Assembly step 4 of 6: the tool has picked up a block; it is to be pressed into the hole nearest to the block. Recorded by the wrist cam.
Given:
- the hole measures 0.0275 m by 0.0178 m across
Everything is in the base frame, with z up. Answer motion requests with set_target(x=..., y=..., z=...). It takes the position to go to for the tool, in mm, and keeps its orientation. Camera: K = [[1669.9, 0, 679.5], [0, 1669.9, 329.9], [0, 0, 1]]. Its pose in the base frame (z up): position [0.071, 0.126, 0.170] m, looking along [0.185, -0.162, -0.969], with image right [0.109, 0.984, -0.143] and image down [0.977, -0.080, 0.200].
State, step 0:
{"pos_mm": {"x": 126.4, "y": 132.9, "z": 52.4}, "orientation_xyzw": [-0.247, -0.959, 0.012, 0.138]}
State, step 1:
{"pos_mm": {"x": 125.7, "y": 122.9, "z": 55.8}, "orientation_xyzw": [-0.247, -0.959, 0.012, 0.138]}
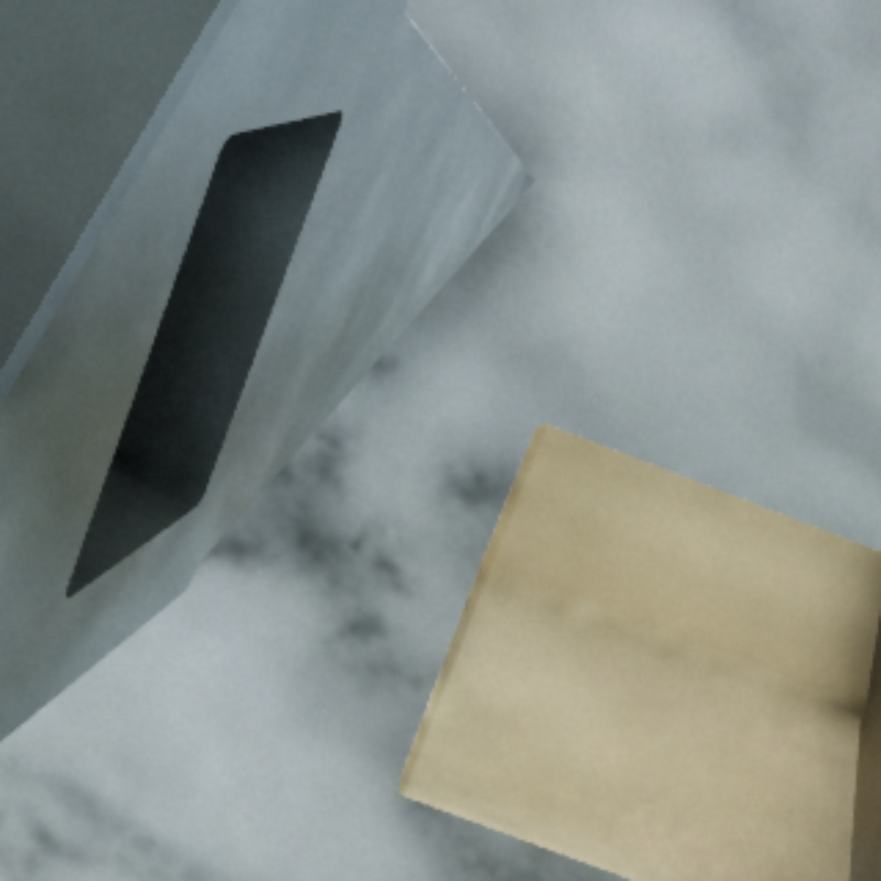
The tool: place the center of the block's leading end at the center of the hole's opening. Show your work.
Now at {"x": 125.7, "y": 122.9, "z": 55.8}
Move by {"x": -22.9, "y": -7.2, "z": 16.7}
x: 125.7 - 22.9 = 102.8
y: 122.9 - 7.2 = 115.7
z: 55.8 + 16.7 = 72.5
Answer: set_target(x=102.8, y=115.7, z=72.5)
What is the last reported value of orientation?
[-0.247, -0.959, 0.012, 0.138]
